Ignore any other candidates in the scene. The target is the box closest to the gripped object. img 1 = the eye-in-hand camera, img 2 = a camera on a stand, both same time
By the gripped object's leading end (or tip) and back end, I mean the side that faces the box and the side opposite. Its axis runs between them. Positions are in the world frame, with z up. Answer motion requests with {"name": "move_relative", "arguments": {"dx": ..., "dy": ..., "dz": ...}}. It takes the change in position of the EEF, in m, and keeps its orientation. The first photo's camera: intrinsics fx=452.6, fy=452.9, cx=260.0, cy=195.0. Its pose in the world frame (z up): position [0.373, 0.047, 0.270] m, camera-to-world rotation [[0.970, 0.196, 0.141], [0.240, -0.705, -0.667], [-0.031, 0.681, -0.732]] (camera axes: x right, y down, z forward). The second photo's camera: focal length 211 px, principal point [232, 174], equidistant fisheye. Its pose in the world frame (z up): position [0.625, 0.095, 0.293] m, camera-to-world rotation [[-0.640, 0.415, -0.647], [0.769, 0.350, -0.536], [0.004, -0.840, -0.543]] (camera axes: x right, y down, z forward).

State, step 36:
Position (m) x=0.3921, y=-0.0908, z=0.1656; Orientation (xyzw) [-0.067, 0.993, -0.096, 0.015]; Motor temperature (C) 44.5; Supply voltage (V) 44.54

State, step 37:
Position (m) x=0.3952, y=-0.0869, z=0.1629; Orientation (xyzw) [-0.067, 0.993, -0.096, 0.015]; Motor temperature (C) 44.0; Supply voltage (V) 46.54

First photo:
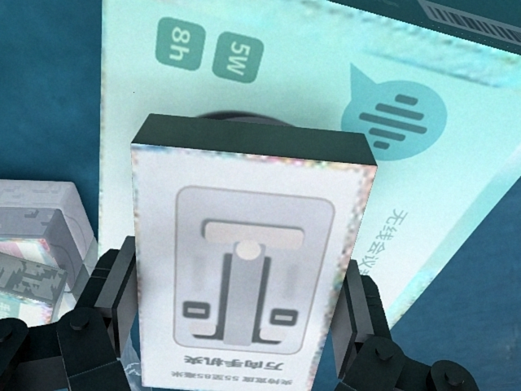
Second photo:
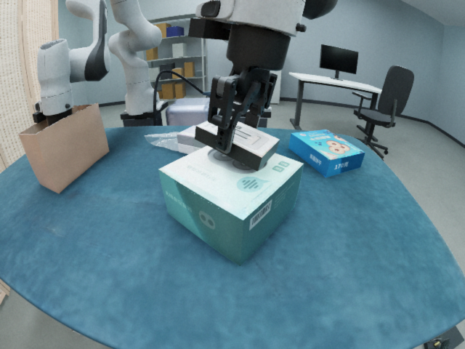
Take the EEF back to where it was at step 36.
{"name": "move_relative", "arguments": {"dx": -0.0031, "dy": -0.0039, "dz": 0.0027}}
